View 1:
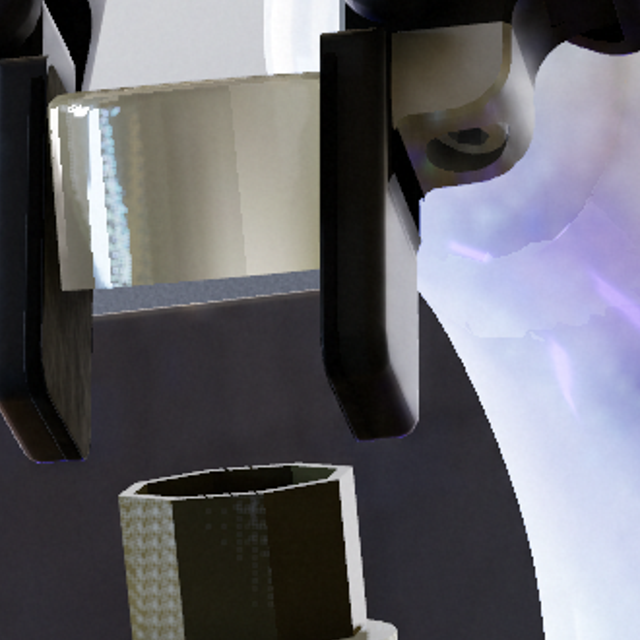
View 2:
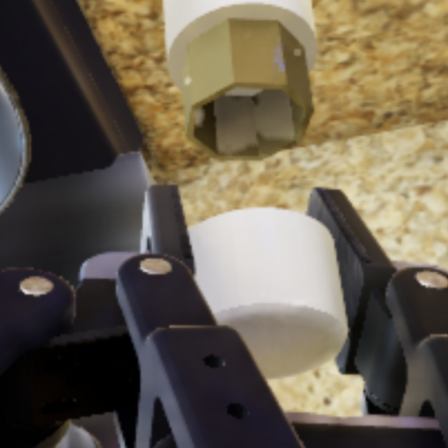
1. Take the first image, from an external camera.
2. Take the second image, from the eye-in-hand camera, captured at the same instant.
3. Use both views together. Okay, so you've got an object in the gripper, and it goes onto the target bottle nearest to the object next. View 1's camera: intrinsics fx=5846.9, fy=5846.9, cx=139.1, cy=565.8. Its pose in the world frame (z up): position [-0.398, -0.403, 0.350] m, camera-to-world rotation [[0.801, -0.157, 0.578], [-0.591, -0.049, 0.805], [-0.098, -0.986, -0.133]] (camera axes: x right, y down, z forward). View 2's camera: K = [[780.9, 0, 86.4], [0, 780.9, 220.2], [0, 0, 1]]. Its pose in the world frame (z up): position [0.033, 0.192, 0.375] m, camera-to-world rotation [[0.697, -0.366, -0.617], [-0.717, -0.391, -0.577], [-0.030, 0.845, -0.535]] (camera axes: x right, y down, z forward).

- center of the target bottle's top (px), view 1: [235, 481]
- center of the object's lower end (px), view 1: [207, 277]
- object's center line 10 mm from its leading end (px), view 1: [199, 180]
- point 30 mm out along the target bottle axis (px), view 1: [208, 197]
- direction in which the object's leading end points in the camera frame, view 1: [0.09, 0.99, 0.06]
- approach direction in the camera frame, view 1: [0.10, 0.99, 0.13]
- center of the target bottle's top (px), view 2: [248, 124]
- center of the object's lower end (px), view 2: [252, 255]
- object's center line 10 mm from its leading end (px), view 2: [257, 300]
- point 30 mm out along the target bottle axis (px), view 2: [261, 256]
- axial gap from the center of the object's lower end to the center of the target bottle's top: 22.8 mm
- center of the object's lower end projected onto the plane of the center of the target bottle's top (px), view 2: [243, 161]
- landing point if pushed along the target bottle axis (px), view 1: [229, 496]
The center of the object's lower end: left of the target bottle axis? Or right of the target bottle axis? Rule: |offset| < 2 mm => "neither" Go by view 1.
neither
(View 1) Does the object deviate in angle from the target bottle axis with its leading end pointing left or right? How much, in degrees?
1° left
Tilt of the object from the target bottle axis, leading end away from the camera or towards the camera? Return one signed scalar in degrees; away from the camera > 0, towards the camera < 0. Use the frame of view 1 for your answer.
-4
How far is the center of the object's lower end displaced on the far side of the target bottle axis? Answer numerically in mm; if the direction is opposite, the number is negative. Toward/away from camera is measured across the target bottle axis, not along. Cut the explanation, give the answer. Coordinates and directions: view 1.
-12.2
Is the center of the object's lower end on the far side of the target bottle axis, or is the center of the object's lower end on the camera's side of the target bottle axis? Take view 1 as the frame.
camera's side
